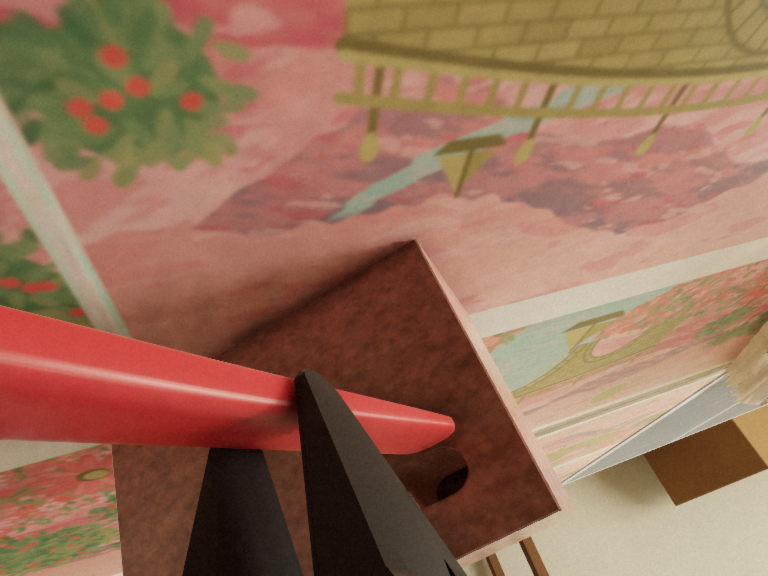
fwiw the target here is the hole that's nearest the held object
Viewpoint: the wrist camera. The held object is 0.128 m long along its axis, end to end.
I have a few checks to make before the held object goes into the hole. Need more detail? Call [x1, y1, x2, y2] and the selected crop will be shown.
[310, 330, 520, 540]
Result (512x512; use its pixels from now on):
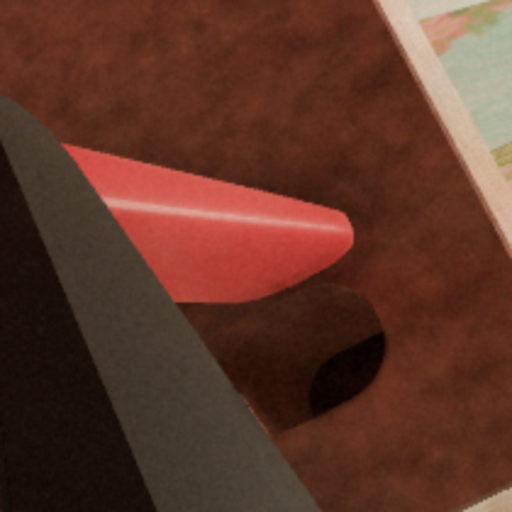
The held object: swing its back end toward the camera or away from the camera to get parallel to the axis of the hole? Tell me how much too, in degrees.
toward, 1 degree
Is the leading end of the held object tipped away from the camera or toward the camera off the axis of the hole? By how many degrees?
toward, 1 degree
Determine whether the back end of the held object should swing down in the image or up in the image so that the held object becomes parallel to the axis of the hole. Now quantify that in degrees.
up, 6 degrees
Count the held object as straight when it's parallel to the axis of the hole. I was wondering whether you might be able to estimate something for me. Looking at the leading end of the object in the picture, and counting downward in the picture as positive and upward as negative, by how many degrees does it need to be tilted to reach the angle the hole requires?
+6°
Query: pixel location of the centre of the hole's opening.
[288, 361]
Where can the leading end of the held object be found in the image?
[305, 260]
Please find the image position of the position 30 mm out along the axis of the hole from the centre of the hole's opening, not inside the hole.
[172, 333]
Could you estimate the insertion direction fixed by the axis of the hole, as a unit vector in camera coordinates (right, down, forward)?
[0.38, 0.39, 0.84]
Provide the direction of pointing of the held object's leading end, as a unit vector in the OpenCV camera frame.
[0.42, 0.30, 0.86]
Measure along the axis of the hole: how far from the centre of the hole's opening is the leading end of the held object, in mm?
4 mm
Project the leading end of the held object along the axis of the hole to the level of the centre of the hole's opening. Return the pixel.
[317, 265]
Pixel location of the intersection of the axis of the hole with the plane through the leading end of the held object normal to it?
[275, 358]
